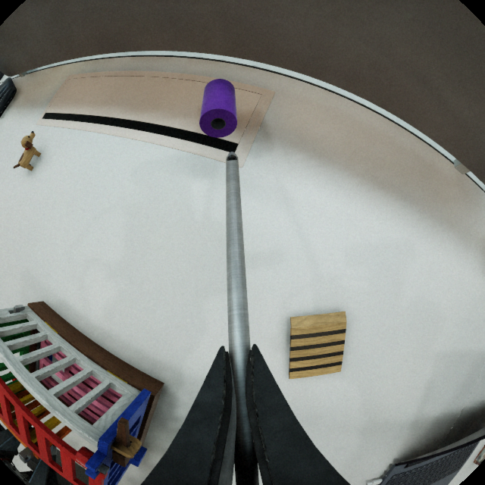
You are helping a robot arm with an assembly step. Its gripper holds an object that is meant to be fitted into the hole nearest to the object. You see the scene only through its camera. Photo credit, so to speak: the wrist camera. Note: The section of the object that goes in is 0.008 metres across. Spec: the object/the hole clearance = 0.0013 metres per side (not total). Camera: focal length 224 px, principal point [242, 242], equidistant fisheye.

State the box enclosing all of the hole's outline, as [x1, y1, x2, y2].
[211, 118, 225, 129]
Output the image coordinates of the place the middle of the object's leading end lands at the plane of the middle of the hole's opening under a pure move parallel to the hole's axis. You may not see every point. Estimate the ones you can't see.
[230, 124]
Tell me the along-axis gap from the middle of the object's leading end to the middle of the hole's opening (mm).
35 mm
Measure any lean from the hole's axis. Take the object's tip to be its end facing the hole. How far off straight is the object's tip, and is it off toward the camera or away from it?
11°, away from the camera
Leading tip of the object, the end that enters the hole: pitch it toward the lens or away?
Toward the lens
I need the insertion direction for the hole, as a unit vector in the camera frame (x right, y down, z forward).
[-0.05, -0.91, 0.40]
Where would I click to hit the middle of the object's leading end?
[231, 154]
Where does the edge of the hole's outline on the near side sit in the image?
[218, 118]
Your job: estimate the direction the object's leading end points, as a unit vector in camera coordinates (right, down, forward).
[-0.05, -0.82, 0.57]
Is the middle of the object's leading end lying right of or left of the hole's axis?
right
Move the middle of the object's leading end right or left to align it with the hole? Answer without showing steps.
left
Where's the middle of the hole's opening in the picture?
[218, 123]
